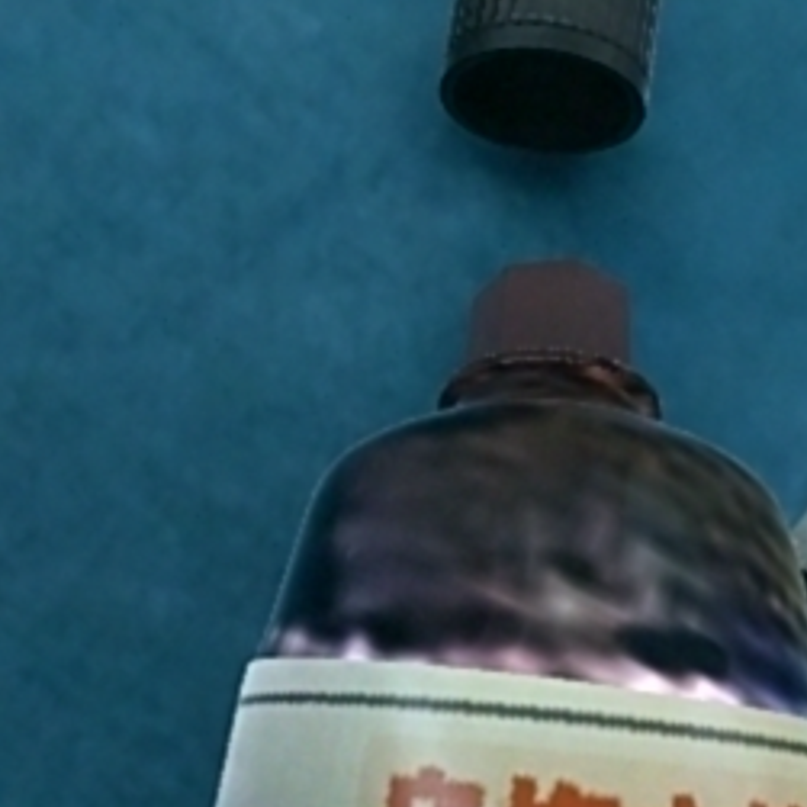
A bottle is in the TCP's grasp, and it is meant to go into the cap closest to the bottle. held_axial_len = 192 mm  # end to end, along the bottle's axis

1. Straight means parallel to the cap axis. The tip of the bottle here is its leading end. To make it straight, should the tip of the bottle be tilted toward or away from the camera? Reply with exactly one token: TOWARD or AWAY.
TOWARD
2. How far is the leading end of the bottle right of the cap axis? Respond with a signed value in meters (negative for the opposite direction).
0.0063
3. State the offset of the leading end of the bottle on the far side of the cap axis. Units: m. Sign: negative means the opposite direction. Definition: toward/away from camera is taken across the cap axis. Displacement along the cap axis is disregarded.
0.0048
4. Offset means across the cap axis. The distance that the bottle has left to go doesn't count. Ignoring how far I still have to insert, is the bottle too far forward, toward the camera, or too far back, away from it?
It's too far back.
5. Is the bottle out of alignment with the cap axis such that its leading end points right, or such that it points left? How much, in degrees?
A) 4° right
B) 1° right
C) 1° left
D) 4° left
D
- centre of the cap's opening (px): (540, 108)
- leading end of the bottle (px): (551, 313)
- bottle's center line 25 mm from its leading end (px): (546, 456)
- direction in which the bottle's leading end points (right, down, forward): [0.09, -0.88, 0.46]
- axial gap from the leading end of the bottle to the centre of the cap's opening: 0.0291 m
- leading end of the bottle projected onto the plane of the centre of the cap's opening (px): (579, 129)
